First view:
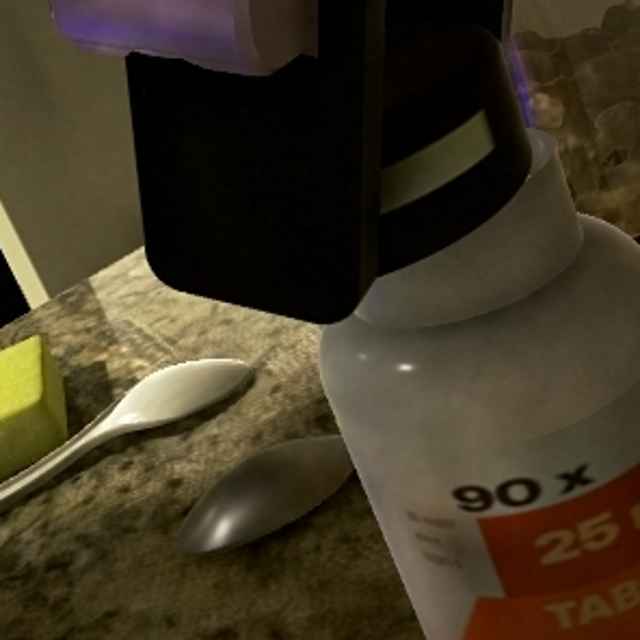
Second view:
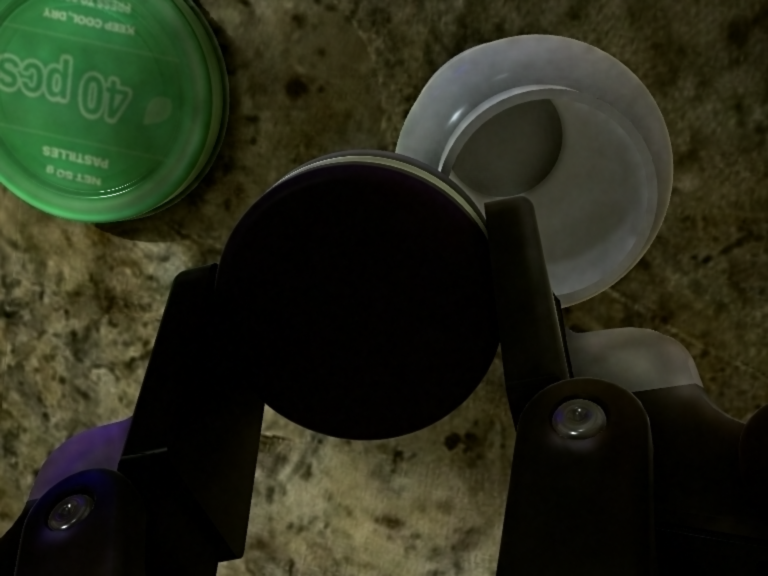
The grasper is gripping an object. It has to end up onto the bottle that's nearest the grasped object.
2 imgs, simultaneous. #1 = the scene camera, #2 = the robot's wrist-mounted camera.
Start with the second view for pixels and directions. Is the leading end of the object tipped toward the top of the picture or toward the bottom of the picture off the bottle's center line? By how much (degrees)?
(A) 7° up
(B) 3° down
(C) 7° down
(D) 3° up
D
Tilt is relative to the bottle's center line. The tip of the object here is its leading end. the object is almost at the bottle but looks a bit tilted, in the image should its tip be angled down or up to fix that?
its tip should be angled down.
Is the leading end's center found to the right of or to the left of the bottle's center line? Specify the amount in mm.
left, 27.0 mm
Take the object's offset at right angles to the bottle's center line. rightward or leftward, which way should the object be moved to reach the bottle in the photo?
rightward
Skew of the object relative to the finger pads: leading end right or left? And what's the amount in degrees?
0°
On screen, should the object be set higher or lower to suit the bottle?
higher
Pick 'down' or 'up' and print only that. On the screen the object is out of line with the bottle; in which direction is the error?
down
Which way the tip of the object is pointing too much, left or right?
It points too much to the right.
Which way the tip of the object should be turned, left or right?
It should be turned to the left.
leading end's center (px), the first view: [356, 206]
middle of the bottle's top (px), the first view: [432, 178]
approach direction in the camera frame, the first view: [0.37, 0.87, 0.32]
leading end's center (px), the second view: [368, 281]
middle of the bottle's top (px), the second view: [545, 200]
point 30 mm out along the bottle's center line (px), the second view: [574, 242]
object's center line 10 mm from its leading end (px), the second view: [359, 303]
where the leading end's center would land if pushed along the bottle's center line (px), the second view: [373, 266]
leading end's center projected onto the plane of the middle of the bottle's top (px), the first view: [382, 275]
